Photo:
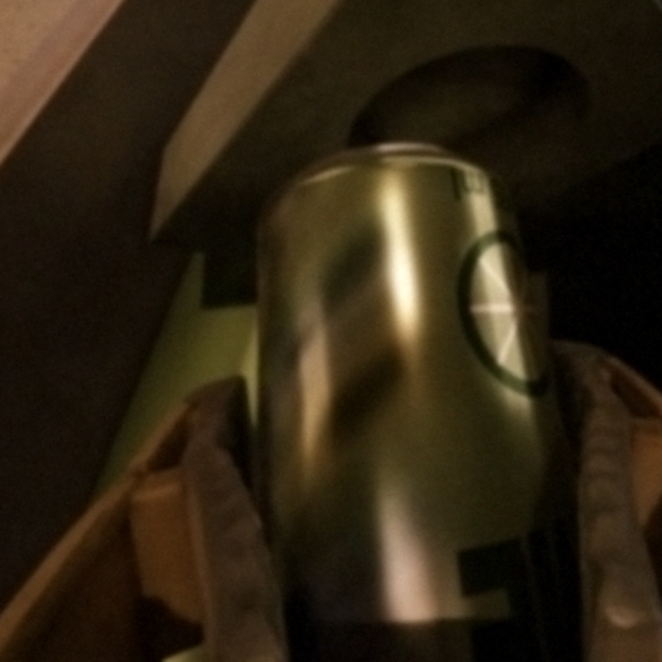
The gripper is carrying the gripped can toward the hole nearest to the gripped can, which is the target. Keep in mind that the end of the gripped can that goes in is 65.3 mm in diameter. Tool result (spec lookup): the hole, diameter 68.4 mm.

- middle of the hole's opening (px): (464,142)
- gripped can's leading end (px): (381,185)
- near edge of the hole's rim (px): (460,50)
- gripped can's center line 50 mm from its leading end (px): (402,382)
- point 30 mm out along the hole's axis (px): (490,236)
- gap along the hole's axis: 11 mm
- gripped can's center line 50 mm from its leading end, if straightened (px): (407,380)
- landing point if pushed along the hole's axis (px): (376,153)
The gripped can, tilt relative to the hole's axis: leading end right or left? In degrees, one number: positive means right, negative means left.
2
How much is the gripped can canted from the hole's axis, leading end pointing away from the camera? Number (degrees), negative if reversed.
-9
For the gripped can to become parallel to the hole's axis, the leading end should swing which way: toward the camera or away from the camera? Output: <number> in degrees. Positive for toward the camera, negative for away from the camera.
-9
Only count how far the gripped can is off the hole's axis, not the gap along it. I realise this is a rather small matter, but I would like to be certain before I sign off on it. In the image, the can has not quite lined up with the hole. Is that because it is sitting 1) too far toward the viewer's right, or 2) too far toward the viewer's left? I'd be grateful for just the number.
2
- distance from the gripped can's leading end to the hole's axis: 26 mm
